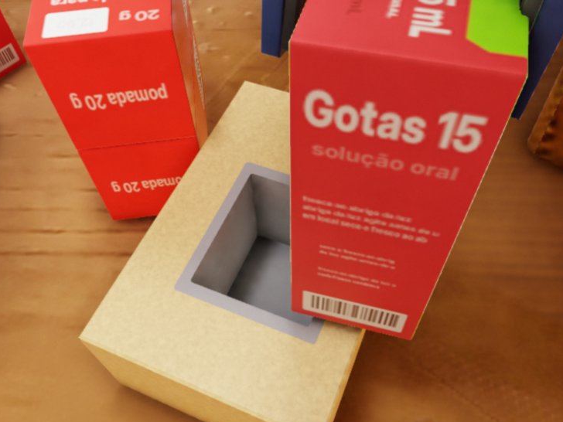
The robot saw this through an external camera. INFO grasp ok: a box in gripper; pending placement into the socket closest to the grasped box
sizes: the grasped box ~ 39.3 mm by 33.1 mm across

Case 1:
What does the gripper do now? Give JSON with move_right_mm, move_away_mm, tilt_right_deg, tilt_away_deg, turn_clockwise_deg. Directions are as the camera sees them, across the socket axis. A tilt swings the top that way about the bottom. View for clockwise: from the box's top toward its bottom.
{"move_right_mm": -25.9, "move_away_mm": 6.9, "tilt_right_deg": 0, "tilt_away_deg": -3, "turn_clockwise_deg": 7}
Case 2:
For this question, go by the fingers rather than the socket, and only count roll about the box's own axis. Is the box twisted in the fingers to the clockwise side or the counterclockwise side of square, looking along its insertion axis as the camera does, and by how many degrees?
the counterclockwise side, 7 degrees
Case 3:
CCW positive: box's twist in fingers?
+7°
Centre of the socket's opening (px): [277, 243]
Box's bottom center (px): [362, 266]
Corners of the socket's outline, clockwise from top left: [251, 173], [358, 207], [308, 327], [189, 281]
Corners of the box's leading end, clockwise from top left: [322, 203], [428, 224], [411, 341], [290, 311]
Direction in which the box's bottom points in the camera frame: [0.04, 0.58, 0.81]
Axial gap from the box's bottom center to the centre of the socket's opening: 2 mm
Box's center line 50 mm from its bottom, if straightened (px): [387, 154]
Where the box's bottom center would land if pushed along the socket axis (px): [361, 269]
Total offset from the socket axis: 27 mm
